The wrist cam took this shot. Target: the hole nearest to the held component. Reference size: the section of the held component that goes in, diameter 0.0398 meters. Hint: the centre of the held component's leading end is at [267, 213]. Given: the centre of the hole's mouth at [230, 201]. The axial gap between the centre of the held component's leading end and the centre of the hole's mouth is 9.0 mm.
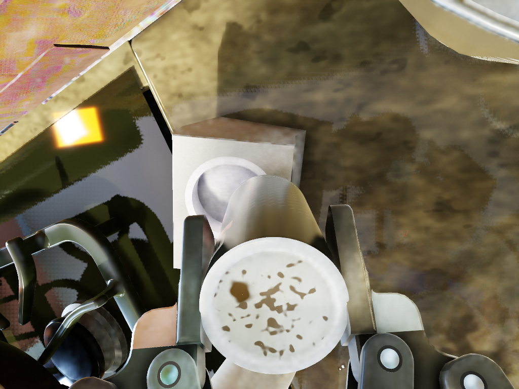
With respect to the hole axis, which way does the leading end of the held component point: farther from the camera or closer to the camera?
farther

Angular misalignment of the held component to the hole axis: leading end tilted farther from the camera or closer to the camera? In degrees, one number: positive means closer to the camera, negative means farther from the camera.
-9

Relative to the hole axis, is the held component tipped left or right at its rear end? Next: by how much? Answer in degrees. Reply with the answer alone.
1 degree right

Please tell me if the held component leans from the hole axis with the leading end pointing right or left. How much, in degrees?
1 degree left
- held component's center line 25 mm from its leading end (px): [268, 229]
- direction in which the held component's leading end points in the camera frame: [0.01, -0.23, 0.97]
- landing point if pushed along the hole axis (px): [268, 206]
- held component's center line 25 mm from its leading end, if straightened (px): [264, 237]
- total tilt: 9 degrees
